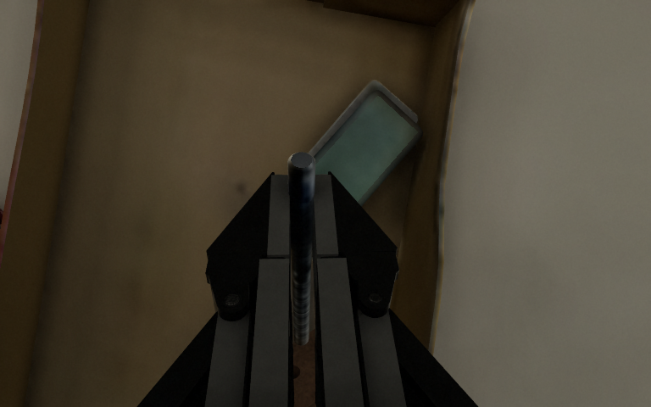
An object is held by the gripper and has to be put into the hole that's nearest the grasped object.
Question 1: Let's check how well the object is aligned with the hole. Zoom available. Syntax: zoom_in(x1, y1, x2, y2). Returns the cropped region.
zoom_in(240, 250, 380, 390)
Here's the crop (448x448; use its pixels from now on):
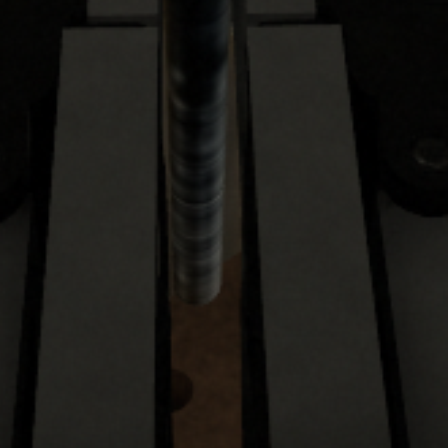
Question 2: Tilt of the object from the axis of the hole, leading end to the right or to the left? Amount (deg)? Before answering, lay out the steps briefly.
Leading end at [196, 284]
50 mm back along its center line: [196, 141]
If it were straight, that would be at [197, 37]
The difference has a component of 1.9 px to the left
At about 7.23 px/mm, that's 1.9 / 7.23 = 0.3 mm
Its back end leans asin(0.3 / 50) = 0° that way
Answer: 0 deg
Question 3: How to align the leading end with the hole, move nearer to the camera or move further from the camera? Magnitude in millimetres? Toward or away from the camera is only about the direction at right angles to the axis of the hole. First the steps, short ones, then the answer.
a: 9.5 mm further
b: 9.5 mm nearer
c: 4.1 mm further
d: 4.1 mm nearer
Leading end at [196, 284], hole at [166, 390]
Gap along the axis ≈ 13.4 mm
Pushed straight in, it lands at [196, 342]
Its miss has a component of 47.4 px further from the camera
Scale that way ≈ 4.98 px/mm
Offset = 47.4 / 4.98 = 9.5 mm
Answer: b
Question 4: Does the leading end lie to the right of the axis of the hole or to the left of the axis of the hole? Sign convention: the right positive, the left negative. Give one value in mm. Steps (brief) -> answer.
Leading end at [196, 284], hole at [166, 390]
Gap along the axis ≈ 13.4 mm
Pushed straight in, it lands at [196, 342]
Its miss has a component of 30.8 px to the right
Scale that way ≈ 6.22 px/mm
Offset = 30.8 / 6.22 = 5.0 mm
Answer: +5.0
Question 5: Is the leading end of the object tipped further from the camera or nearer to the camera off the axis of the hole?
further
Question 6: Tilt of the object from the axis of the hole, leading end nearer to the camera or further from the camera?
further
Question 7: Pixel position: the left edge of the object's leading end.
[172, 285]
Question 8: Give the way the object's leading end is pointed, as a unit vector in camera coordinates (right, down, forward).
[-0.04, 0.60, 0.80]
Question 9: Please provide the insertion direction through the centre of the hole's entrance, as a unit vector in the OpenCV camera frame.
[-0.03, 0.85, 0.53]
